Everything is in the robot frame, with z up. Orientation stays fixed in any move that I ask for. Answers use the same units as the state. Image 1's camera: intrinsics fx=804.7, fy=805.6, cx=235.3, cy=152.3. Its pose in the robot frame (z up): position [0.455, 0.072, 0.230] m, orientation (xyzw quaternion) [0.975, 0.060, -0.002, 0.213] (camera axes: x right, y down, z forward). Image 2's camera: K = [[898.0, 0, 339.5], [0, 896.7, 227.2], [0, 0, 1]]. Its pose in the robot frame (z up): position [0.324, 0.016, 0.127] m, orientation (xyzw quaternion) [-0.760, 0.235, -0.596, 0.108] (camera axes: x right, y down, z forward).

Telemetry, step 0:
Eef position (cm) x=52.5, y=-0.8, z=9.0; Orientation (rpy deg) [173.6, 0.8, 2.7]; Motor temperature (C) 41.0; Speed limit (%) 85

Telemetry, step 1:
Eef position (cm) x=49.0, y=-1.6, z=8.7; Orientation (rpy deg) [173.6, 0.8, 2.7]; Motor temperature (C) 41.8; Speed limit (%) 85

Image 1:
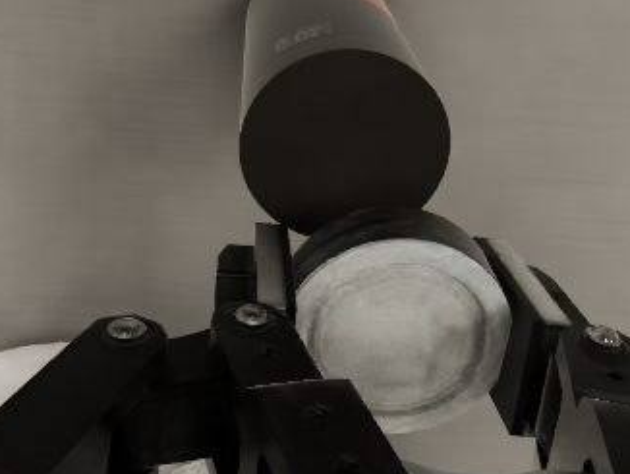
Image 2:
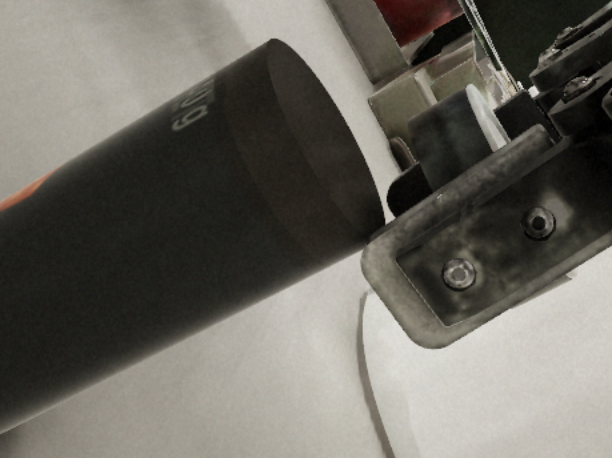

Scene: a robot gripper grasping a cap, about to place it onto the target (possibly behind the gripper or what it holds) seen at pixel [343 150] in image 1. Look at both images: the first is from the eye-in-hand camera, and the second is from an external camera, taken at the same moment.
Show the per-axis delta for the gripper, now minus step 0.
x=-3.5, y=-0.8, z=-0.3

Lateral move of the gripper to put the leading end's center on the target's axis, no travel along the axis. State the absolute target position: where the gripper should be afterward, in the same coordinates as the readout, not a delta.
x=47.9, y=0.8, z=8.7
